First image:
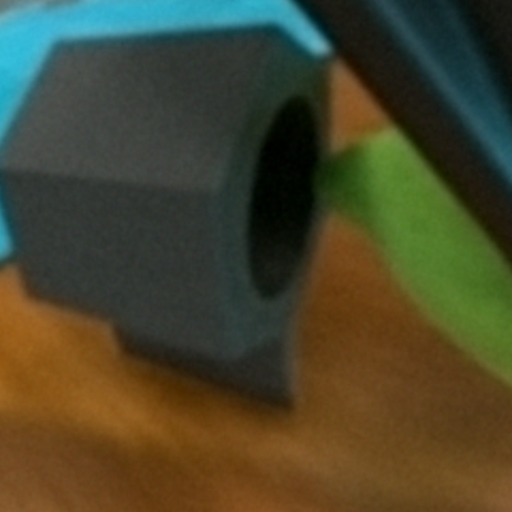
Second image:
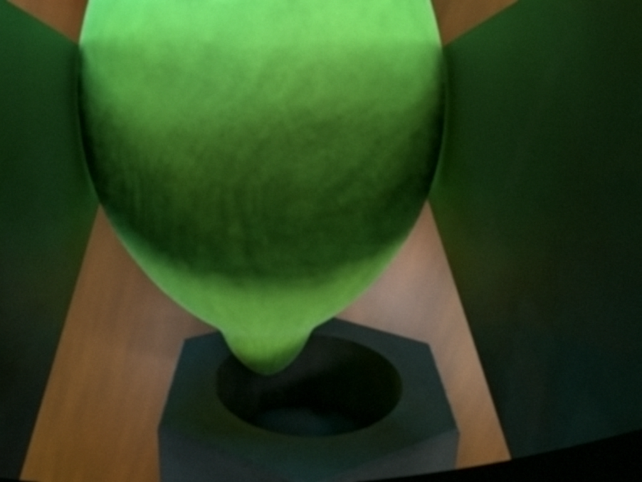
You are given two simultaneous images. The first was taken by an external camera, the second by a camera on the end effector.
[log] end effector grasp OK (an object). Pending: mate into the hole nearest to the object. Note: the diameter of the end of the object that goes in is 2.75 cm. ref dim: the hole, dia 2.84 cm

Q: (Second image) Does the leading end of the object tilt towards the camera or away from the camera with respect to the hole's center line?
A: towards

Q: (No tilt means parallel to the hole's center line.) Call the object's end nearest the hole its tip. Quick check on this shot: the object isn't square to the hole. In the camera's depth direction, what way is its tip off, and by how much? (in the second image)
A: Toward the camera, 3°
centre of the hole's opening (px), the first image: [287, 199]
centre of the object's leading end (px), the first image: [313, 176]
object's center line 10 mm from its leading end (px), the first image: [394, 185]
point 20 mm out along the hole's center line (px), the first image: [467, 220]
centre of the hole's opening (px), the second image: [308, 379]
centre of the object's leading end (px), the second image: [267, 372]
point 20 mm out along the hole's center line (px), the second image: [313, 257]
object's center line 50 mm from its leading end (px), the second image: [262, 23]
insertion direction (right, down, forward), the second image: [-0.04, 0.93, 0.36]
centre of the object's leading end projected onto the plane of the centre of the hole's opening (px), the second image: [267, 380]
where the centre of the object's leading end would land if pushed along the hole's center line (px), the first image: [302, 175]

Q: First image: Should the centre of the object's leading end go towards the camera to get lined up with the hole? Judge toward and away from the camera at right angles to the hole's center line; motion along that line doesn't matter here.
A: yes

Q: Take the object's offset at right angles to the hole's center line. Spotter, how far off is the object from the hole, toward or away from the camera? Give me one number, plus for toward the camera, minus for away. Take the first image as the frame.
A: -5.2 mm
